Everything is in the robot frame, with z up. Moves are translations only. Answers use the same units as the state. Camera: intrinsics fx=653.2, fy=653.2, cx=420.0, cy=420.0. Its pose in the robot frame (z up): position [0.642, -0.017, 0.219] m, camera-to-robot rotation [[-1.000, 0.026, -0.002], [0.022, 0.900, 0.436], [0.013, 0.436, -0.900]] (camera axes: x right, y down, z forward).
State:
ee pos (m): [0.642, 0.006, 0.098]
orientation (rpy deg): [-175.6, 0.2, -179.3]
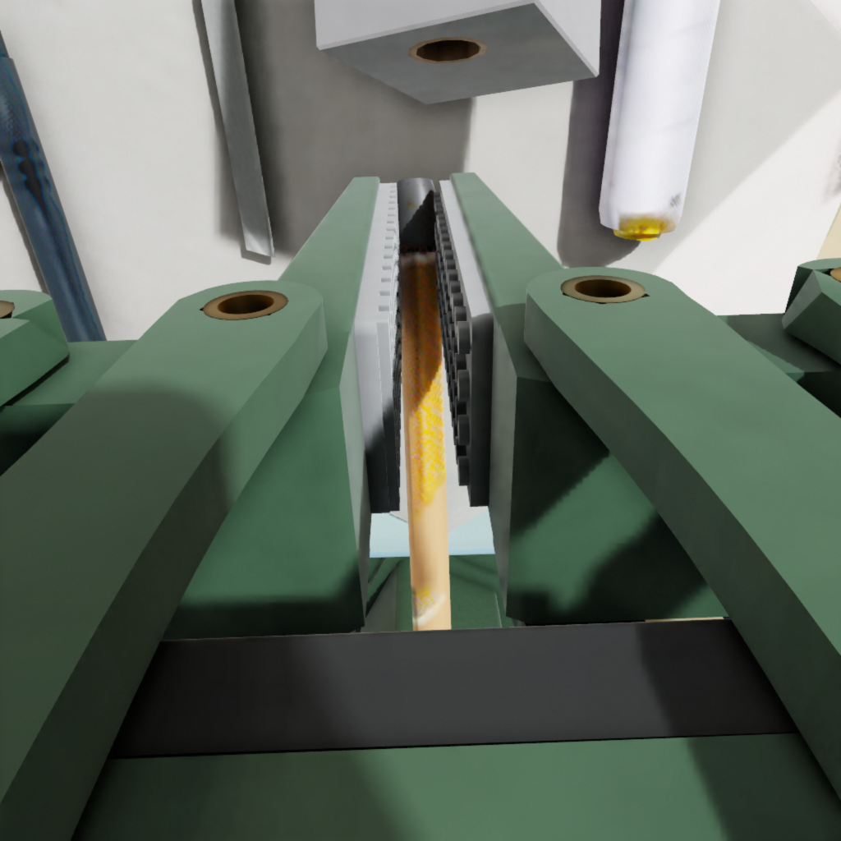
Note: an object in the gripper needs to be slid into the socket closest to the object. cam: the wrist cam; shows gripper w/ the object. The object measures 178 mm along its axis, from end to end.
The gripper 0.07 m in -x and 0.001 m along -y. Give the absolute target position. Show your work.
Now at [0.642, 0.006, 0.098]
Move by [-0.070, -0.001, 0.000]
x: 0.642 - 0.070 = 0.572
y: 0.006 - 0.001 = 0.005
z: 0.098 + 0.000 = 0.098
So: [0.572, 0.005, 0.098]
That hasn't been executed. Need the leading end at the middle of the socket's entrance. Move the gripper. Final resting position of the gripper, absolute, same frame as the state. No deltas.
[0.636, -0.015, 0.095]
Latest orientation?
[-175.6, 0.2, -179.3]
